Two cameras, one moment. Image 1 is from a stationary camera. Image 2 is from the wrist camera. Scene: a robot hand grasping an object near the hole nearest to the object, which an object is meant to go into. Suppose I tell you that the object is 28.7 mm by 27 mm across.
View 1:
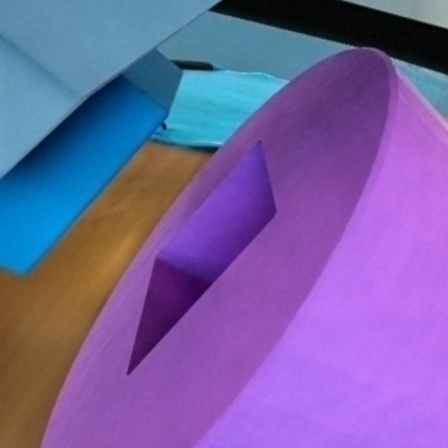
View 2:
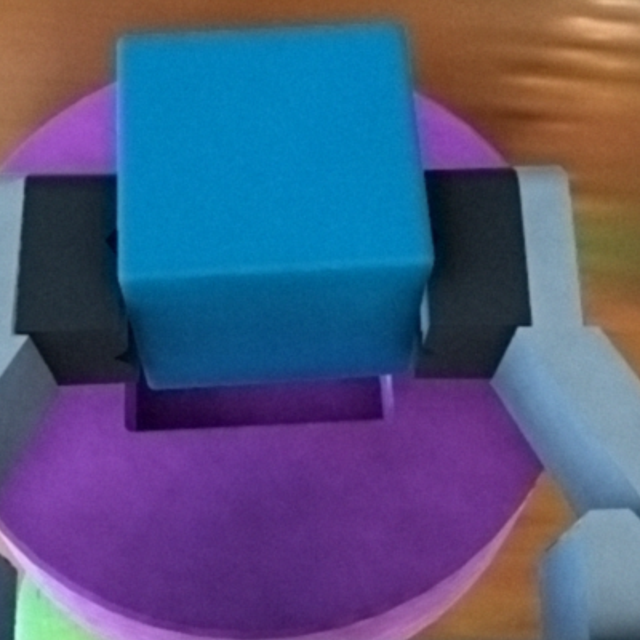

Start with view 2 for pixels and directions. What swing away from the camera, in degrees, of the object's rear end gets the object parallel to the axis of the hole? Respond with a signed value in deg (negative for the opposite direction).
+1.2

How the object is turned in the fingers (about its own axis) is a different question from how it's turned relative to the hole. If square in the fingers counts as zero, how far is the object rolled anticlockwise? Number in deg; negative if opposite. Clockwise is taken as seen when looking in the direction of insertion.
+2.7
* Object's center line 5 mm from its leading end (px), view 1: (81,135)

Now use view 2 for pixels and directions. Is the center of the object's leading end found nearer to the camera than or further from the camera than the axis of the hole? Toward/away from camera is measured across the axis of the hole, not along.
Nearer

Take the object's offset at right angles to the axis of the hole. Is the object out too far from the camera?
No
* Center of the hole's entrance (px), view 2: (255,309)
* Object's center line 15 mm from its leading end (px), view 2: (271,210)
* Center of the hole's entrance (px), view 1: (203,239)
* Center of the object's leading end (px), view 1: (118,159)
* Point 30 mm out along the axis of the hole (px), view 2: (250,188)
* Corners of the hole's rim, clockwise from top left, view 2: (126,208), (374,197), (395,418), (124,432)
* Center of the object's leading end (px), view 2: (273,272)
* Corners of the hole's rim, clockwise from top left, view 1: (260,138), (277,213), (125,378), (155,255)
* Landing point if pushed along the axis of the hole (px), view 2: (274,330)
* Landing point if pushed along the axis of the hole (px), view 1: (216,219)

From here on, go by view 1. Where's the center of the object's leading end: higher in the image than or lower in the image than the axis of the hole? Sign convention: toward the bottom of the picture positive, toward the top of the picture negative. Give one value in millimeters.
-3.6

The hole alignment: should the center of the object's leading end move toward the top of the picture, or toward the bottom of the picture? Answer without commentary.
Down
